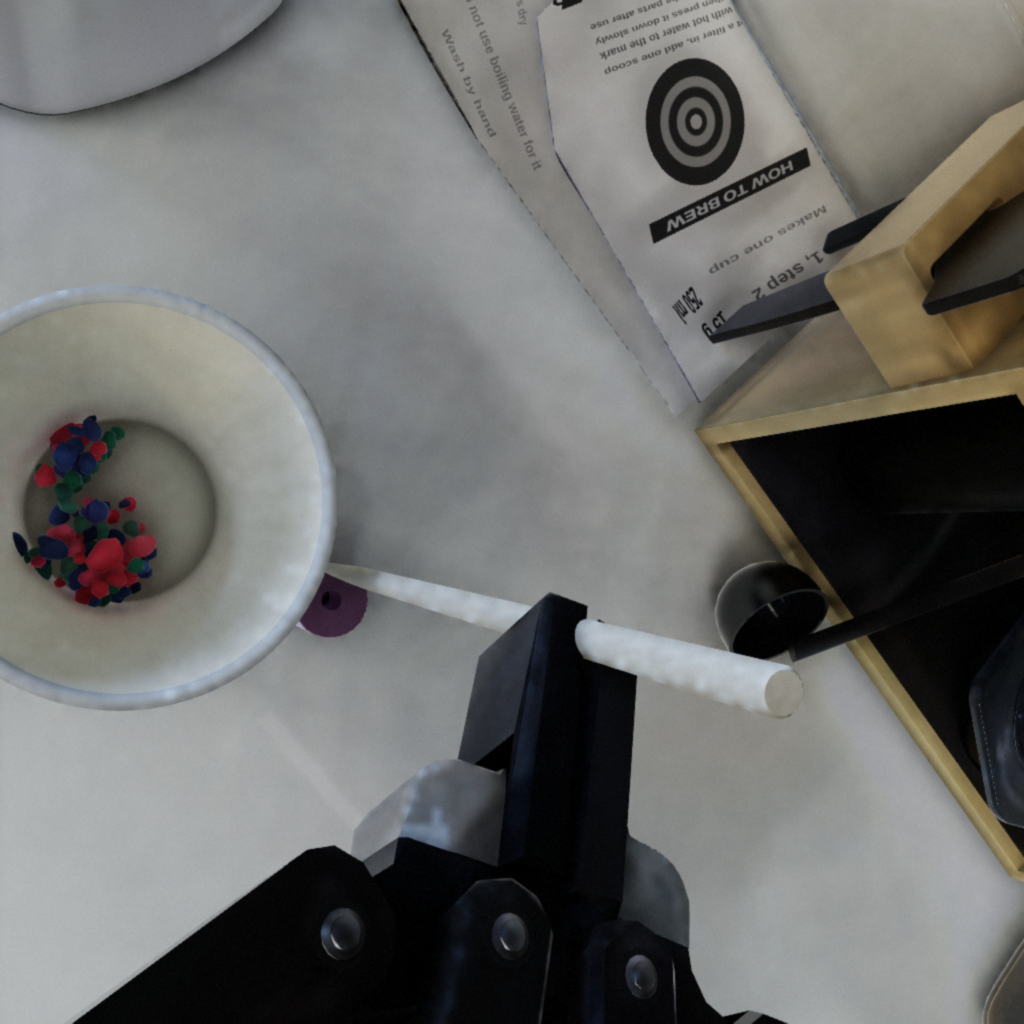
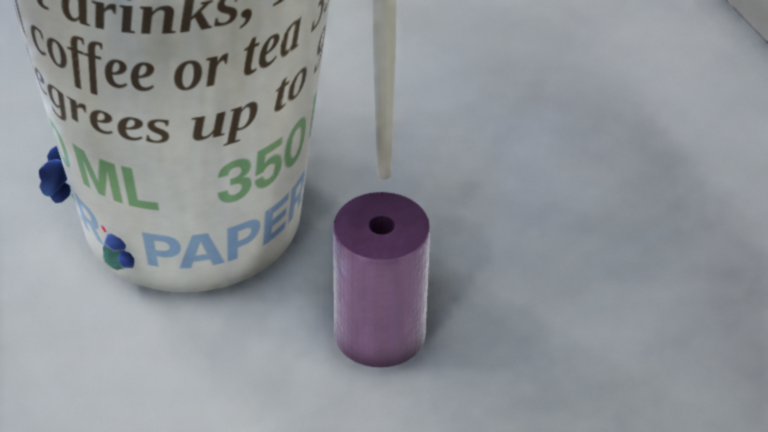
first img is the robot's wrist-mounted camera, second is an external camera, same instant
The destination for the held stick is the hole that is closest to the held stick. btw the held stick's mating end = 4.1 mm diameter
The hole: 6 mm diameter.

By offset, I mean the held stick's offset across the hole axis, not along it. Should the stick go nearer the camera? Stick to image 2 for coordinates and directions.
Yes
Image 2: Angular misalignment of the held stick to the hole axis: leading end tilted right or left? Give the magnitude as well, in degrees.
right, 1 deg
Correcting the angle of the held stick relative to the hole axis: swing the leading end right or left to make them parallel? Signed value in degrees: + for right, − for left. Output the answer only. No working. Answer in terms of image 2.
-1
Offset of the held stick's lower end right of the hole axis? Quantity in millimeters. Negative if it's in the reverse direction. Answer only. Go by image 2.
0.4
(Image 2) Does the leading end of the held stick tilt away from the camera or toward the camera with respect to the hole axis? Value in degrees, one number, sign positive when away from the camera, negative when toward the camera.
1
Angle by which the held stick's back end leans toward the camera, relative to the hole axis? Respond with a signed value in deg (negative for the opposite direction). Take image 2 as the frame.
1
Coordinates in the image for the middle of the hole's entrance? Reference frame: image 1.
(331, 600)
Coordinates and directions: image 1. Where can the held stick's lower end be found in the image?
(328, 568)
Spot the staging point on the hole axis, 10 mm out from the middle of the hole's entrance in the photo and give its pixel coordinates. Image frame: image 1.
(338, 602)
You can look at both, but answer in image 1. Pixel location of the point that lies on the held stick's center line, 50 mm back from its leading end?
(368, 579)
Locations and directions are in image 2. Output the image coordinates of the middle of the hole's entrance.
(381, 225)
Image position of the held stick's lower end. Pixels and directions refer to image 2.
(384, 175)
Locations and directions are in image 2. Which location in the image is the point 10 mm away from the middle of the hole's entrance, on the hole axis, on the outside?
(382, 194)
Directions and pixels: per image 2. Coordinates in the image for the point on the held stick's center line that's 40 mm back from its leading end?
(384, 45)
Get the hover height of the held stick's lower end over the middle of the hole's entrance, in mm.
6.3 mm
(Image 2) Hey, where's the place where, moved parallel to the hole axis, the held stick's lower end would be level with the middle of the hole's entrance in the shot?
(383, 195)
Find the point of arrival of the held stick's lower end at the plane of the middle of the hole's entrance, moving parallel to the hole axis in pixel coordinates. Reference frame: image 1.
(324, 567)
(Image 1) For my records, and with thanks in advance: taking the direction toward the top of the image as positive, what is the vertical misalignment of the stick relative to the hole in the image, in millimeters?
+9.9 mm
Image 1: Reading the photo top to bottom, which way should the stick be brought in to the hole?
Toward the bottom
